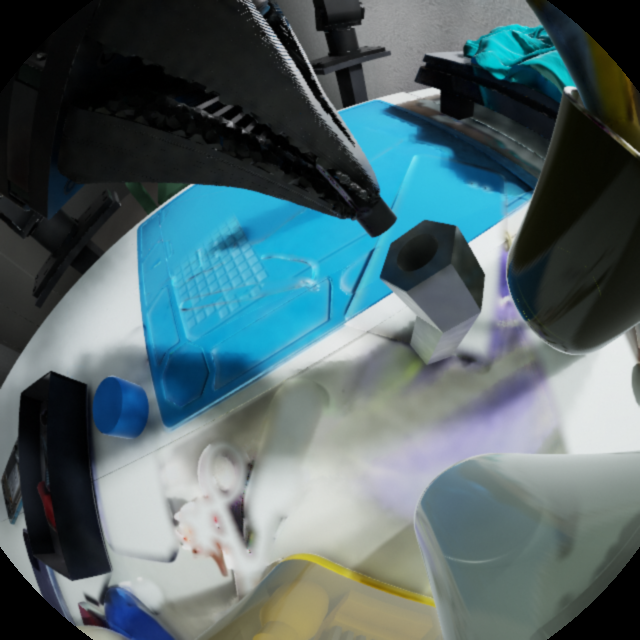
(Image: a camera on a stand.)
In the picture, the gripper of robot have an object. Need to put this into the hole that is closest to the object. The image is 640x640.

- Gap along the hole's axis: 8.8 mm
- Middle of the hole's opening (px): (416,251)
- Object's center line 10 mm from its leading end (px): (363,202)
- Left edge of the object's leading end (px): (370,237)
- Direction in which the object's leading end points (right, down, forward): [0.68, 0.62, 0.39]

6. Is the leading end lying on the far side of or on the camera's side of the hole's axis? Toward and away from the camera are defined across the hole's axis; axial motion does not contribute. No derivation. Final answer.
Far side

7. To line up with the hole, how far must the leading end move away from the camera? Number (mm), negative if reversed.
-9.3
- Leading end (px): (383,226)
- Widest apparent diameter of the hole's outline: 48 px
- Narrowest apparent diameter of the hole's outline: 29 px
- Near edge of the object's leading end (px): (387,230)
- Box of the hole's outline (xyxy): [396, 233, 438, 271]

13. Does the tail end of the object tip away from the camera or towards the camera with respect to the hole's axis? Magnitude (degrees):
10 degrees away
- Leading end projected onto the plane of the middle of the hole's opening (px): (399,244)
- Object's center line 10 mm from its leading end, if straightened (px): (362,204)

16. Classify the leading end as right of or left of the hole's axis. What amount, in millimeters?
2.7 mm left

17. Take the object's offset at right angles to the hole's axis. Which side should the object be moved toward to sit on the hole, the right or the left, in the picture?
right
